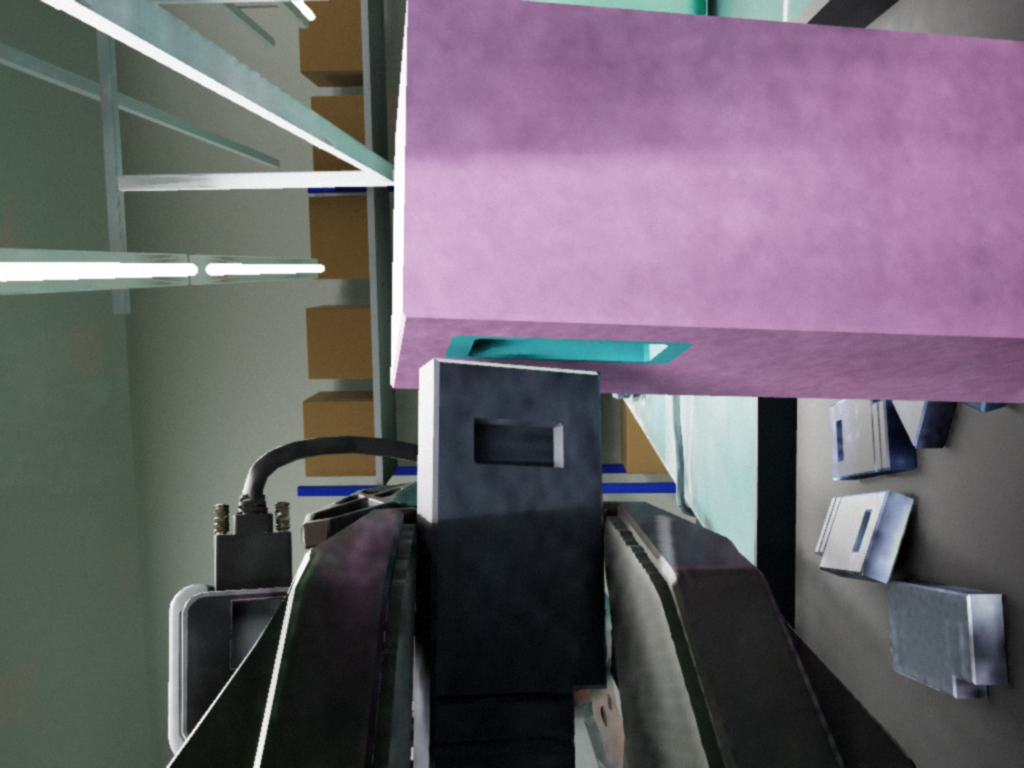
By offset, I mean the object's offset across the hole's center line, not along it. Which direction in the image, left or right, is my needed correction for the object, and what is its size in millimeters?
Right, 6.1 mm
